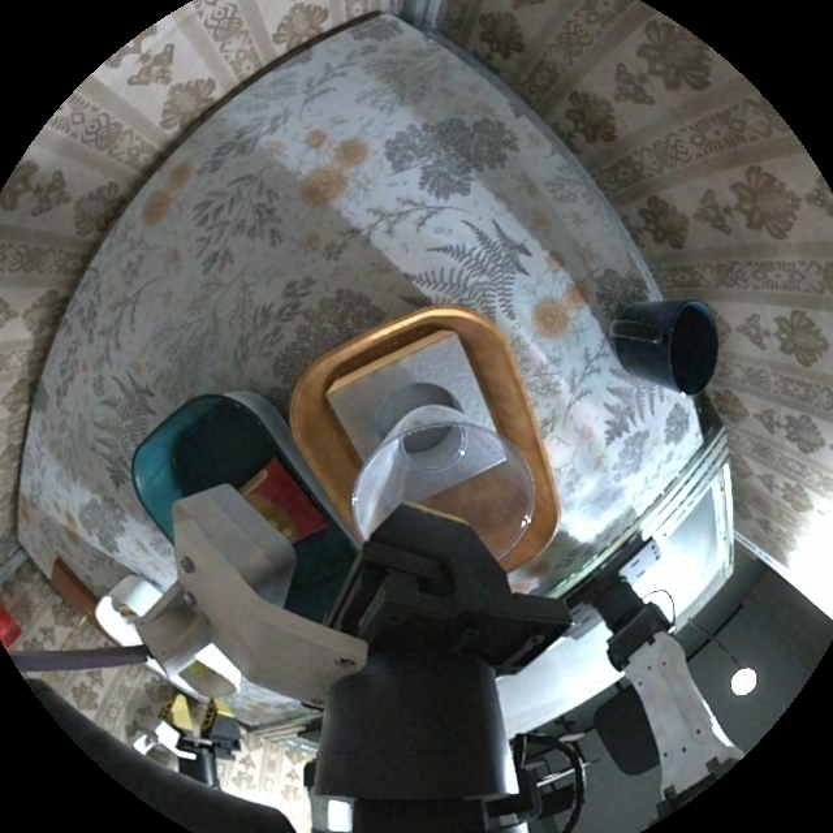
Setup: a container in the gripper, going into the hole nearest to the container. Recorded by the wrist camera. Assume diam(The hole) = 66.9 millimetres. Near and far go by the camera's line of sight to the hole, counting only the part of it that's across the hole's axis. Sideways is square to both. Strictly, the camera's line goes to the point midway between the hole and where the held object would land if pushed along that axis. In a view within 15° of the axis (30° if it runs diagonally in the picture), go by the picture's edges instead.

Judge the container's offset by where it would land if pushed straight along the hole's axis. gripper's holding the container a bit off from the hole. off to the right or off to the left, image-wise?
to the right
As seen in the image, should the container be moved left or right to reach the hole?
Left
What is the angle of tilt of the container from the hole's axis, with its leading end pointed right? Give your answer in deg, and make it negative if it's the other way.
5
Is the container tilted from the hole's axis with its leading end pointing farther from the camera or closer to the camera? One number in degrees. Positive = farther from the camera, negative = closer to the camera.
3
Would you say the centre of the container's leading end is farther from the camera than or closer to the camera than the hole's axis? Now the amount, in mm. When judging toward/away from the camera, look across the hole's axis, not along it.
10 mm farther
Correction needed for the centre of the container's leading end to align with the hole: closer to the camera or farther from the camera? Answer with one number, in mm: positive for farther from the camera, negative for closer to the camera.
-10
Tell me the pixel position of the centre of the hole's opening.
x=420, y=428
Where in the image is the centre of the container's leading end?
x=432, y=439
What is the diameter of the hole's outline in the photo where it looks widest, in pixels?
93
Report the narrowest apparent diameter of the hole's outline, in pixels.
88
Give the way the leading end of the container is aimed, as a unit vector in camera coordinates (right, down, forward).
[-0.01, -0.26, 0.97]
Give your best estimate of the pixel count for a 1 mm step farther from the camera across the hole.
1.3
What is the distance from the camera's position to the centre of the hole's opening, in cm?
23.2 cm
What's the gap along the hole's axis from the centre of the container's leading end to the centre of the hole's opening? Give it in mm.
Unclear from this far: roughly 0 to 11 mm. A closer look would help.
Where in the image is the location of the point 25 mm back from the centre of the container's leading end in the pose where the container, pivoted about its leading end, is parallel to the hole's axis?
x=438, y=453
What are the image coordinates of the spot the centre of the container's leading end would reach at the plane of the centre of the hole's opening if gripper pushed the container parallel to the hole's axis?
x=431, y=437
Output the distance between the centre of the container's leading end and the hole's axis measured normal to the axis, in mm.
11
